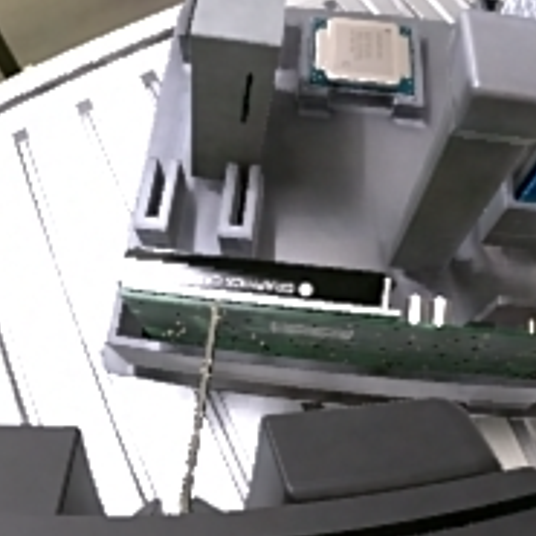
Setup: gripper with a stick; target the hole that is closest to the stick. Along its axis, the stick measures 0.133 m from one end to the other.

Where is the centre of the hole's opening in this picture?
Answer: [245, 99]
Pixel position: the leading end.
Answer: [215, 316]
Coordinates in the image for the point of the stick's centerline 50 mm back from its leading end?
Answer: [188, 481]
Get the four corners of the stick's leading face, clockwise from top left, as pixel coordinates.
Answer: [214, 297], [219, 298], [215, 333], [211, 333]
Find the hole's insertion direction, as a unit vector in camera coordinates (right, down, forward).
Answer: [0.17, -0.91, 0.38]
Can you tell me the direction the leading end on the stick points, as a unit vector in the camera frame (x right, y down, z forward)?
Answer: [0.17, -0.87, 0.46]
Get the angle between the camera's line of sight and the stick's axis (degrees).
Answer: 70°
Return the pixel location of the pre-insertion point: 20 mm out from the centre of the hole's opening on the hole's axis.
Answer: [239, 144]
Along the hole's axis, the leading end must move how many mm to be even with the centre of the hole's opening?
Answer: 86.2 mm
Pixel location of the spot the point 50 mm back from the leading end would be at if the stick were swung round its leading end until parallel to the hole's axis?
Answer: [188, 482]
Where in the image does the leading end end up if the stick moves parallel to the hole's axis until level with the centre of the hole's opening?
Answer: [248, 87]
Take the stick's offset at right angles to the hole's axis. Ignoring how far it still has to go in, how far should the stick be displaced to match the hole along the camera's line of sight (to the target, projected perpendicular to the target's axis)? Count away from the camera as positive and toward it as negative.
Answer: +7.9 mm
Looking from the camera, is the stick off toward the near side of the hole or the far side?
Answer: Near side
